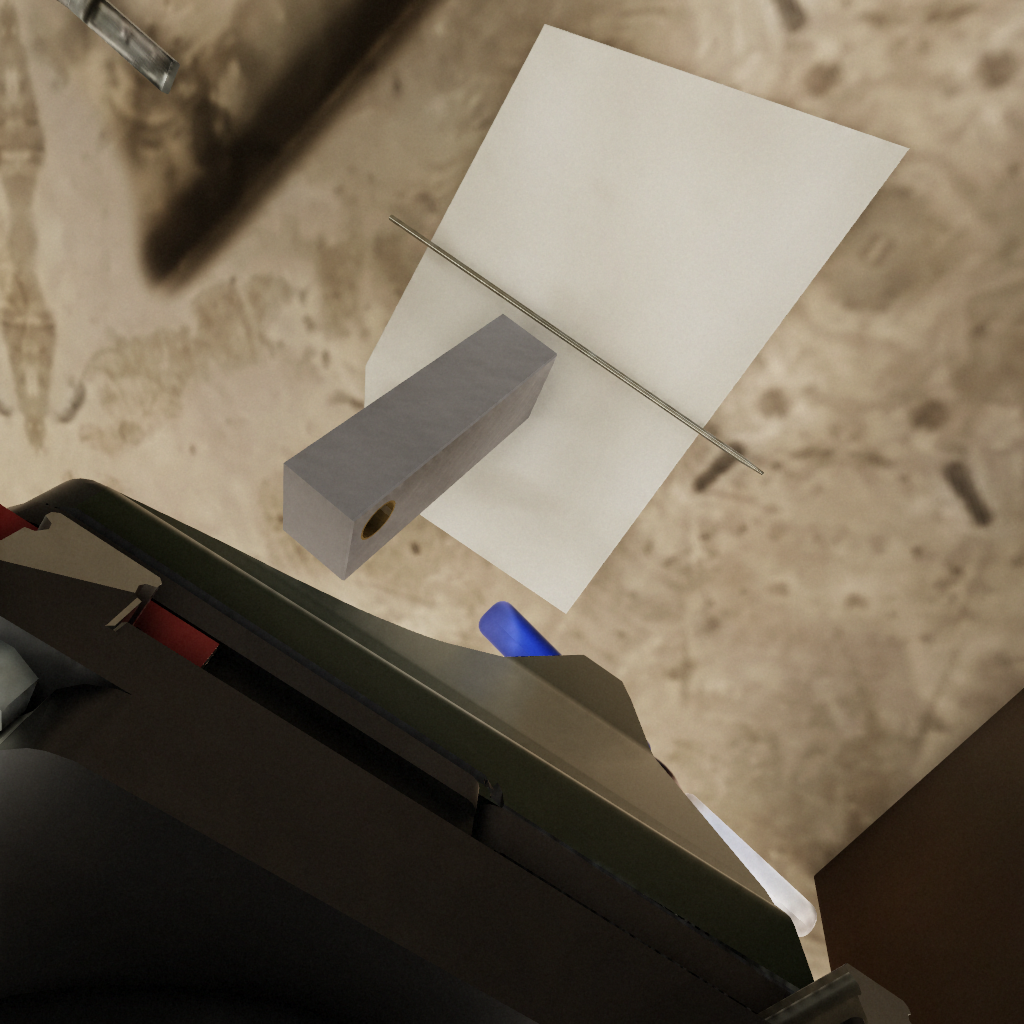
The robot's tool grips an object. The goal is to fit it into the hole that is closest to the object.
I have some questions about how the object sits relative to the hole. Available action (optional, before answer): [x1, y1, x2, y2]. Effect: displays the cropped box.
[310, 450, 550, 690]
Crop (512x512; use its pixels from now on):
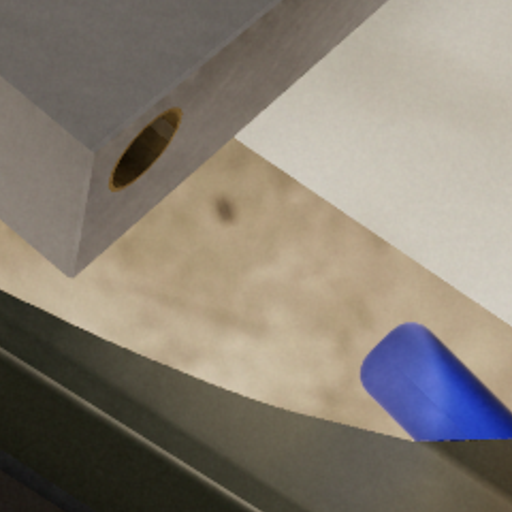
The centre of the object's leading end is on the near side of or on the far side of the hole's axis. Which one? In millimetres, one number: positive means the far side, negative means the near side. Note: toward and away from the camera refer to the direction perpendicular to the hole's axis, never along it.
3
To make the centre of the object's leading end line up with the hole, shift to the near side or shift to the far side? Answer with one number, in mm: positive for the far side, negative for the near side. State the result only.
-3
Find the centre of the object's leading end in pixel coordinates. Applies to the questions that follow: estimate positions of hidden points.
(378, 342)
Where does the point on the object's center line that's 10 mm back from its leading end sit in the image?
(443, 404)
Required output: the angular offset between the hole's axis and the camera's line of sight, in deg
73.1
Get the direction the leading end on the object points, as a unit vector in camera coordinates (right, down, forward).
[-0.73, -0.67, 0.16]
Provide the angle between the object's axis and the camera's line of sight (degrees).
85.3
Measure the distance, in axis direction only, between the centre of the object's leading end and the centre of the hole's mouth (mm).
34
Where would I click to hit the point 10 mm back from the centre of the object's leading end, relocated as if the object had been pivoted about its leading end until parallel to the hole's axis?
(447, 399)
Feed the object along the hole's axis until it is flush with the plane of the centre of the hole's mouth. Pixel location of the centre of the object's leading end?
(151, 154)
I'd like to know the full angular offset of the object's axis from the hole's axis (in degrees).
4.3
